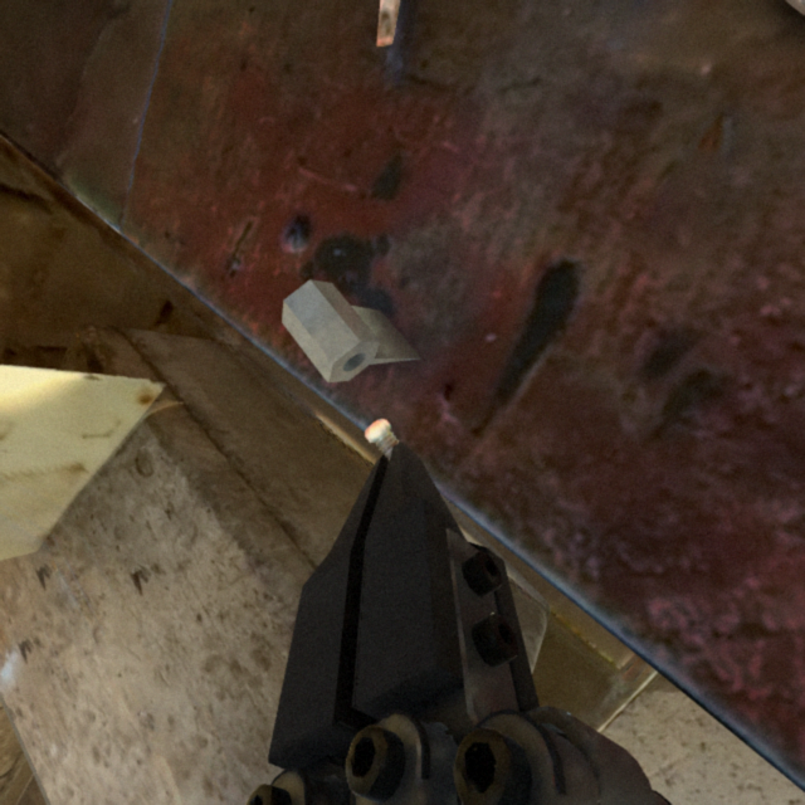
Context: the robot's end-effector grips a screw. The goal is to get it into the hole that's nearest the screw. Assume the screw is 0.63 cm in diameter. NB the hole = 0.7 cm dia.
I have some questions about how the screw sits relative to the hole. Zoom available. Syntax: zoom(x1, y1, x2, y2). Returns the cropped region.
zoom(250, 320, 410, 480)
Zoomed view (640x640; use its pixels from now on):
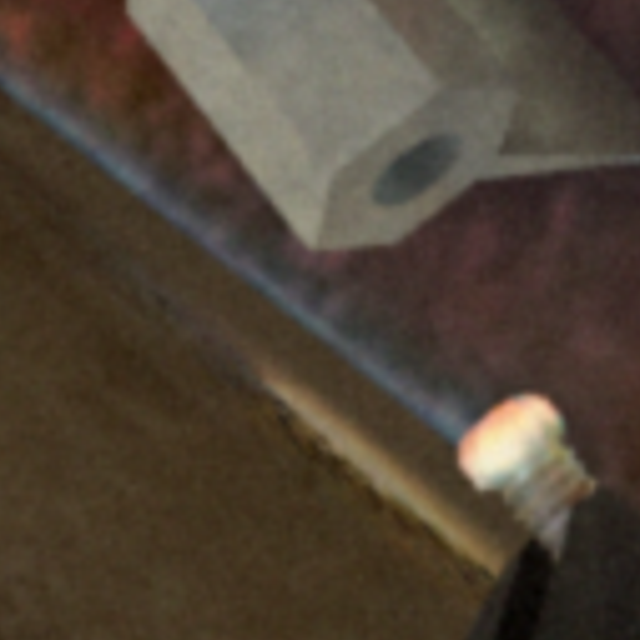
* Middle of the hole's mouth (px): [417, 170]
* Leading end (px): [491, 417]
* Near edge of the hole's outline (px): [404, 152]
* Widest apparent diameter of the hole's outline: 107 px
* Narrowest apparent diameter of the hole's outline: 43 px
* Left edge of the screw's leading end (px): [448, 451]
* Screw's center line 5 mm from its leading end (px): [543, 483]
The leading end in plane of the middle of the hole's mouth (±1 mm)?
No
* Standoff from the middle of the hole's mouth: 19.0 mm
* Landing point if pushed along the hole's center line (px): [310, 184]
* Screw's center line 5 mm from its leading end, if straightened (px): [541, 482]
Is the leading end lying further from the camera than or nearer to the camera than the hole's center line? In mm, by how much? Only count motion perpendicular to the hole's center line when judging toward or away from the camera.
Nearer, 8.3 mm
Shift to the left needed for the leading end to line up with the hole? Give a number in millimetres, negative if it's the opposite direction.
-5.9
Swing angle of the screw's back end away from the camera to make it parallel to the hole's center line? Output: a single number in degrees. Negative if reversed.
-7
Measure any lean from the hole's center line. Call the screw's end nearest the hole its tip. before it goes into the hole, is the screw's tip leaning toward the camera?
yes
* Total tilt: 7°
